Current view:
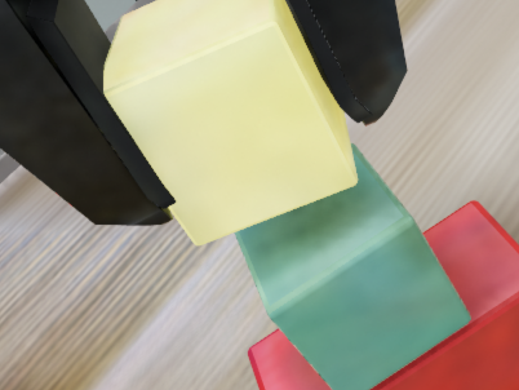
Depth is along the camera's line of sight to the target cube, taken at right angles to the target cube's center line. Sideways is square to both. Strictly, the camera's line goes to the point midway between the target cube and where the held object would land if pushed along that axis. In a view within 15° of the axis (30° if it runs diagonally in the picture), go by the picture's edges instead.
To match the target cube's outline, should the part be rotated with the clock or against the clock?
against

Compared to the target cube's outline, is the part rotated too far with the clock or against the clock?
with

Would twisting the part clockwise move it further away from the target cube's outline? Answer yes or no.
Yes

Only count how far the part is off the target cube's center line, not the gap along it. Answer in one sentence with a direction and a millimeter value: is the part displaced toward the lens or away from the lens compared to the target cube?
It is displaced 3.4 mm away from the lens.

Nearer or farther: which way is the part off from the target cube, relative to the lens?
Farther

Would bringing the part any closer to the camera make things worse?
No

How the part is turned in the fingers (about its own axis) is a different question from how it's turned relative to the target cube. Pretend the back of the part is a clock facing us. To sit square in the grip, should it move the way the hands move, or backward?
It should move backward, 10°.

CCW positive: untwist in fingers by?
+10°

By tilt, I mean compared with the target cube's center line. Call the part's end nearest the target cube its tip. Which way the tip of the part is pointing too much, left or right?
It points too much to the left.

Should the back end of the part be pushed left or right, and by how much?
Left, 5°
